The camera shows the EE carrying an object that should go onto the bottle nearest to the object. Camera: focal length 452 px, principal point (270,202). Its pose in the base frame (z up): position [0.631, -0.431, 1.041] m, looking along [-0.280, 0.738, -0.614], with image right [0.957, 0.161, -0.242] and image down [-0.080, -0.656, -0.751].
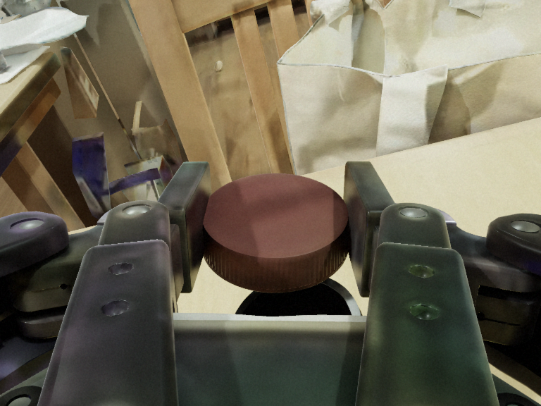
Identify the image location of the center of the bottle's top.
(292,324)

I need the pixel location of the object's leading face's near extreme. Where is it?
(294,291)

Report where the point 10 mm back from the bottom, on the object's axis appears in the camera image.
(274,211)

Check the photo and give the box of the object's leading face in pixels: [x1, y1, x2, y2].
[201, 200, 348, 293]

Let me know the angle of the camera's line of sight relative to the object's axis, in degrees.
51.2

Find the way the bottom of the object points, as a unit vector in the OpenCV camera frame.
[0.01, 0.83, 0.56]

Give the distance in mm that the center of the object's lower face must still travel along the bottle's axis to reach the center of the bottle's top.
9 mm

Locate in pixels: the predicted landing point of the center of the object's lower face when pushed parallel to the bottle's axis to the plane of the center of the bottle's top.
(282,261)

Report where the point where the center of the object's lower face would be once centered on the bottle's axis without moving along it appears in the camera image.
(285,303)

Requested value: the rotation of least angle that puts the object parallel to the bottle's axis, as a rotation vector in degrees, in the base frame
[7, -12, 0]

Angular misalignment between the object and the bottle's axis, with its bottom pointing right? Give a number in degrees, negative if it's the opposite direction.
-14.3

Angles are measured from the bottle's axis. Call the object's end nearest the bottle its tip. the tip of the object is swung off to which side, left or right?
left

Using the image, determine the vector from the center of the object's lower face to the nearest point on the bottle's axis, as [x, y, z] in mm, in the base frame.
[6.1, -21.9, 0.0]

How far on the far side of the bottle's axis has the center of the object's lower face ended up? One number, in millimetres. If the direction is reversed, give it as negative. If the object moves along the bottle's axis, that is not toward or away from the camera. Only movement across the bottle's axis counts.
23

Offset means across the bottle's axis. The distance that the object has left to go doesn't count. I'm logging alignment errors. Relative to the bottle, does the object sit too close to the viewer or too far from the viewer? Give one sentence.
It sits too far from the viewer.

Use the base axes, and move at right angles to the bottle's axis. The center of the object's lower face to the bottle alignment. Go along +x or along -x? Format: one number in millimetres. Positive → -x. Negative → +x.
-6

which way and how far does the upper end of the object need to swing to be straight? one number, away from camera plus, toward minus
-2.1°

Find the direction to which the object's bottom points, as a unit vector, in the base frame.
[-0.21, -0.13, -0.97]

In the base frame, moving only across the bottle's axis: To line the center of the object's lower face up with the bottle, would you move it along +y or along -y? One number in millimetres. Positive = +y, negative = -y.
-22

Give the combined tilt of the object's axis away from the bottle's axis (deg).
14.5
